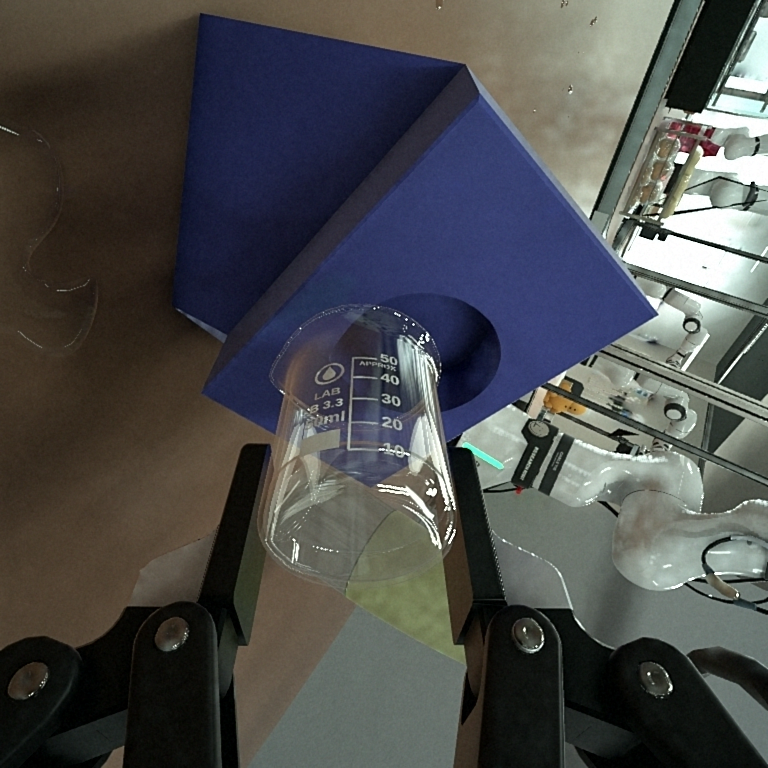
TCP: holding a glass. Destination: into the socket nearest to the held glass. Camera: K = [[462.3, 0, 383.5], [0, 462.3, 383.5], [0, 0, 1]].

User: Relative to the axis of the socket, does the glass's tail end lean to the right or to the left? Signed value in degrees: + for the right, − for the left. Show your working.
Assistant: Leading end at (355, 370)
50 mm back along its center line: (350, 504)
If it were straight, that would be at (337, 513)
The difference has a component of 12.9 px to the right
At about 4.35 px/mm, that's 12.9 / 4.35 = 3.0 mm
Its tail end leans asin(3.0 / 50) = 3° that way, so its leading end points to the left
=> 3
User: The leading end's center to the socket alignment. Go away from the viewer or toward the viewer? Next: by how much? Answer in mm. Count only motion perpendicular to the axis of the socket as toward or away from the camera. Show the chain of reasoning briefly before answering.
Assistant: Leading end at (355, 370), socket at (414, 359)
Gap along the axis ≈ 3.9 mm
Pushed straight in, it lands at (356, 362)
Its miss has a component of 6.1 px away from the viewer
Scale that way ≈ 2.42 px/mm
Offset = 6.1 / 2.42 = 2.5 mm
=> 2.5 mm toward
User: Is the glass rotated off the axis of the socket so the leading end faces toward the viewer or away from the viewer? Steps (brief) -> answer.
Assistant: If it were straight, the glass would be seen about 42° from end-on
It's seen about 38° from end-on
Its tail end leans 42 - 38 = 4° toward the viewer, so its leading end points away from the viewer
=> away
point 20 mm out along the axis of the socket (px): (414, 405)
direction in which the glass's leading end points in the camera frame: [-0.02, -0.63, 0.77]
